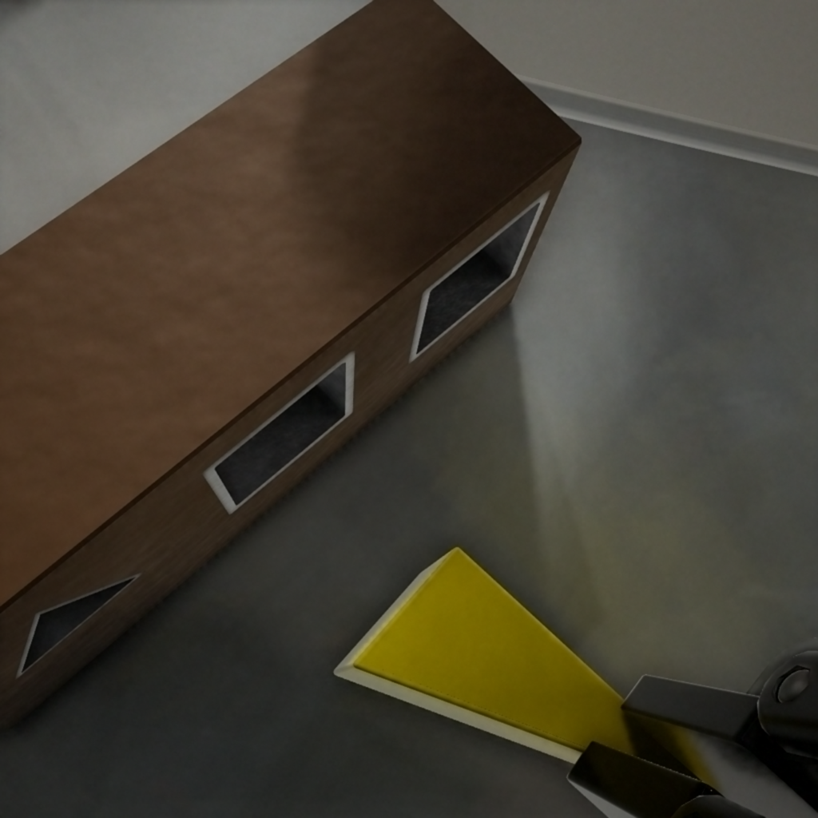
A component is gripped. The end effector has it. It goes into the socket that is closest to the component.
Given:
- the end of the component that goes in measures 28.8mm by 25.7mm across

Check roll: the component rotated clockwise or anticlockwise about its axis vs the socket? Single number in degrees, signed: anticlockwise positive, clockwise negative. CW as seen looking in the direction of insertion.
-6
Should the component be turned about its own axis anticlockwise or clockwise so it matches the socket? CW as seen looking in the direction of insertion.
anticlockwise
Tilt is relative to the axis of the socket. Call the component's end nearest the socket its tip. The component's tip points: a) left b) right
a
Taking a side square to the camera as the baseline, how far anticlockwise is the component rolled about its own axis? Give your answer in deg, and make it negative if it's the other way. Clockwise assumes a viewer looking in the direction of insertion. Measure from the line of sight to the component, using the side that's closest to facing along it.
-11
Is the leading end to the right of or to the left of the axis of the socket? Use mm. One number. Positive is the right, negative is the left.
-6.6
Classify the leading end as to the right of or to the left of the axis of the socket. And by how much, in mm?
left, 6.6 mm
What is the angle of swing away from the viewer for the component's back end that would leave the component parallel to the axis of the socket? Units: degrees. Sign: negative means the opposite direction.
-5
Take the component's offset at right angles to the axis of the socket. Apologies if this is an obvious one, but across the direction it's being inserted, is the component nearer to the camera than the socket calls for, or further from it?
further
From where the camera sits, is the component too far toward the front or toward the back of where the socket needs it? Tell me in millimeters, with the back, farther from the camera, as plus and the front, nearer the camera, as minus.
+7.1 mm
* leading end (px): x=391, y=612
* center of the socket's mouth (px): x=287, y=438
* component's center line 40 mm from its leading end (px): x=564, y=777
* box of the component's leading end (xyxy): [331, 544, 457, 672]
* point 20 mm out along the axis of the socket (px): x=365, y=524
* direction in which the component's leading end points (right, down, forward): [-0.73, -0.68, 0.09]
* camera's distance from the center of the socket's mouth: 15.0 cm
